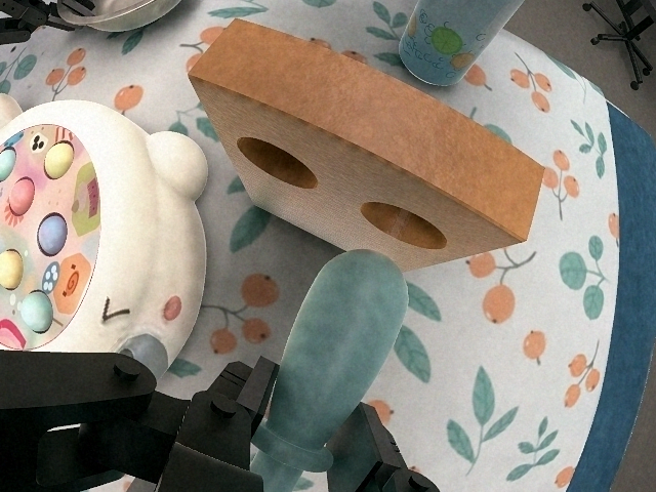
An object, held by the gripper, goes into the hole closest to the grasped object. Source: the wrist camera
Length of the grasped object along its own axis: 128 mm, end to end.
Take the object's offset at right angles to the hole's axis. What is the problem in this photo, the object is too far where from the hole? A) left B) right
A
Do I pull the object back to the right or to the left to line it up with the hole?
right
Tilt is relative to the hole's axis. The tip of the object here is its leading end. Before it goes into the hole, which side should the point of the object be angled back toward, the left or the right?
It should be angled back toward the right.
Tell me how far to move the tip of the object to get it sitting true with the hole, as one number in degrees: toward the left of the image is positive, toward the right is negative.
-1.6°
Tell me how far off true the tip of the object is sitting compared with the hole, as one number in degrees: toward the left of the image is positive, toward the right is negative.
1.6°
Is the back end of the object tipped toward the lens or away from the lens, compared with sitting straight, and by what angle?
Toward the lens, 11.1°
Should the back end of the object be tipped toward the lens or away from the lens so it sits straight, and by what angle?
Away from the lens, 11.1°
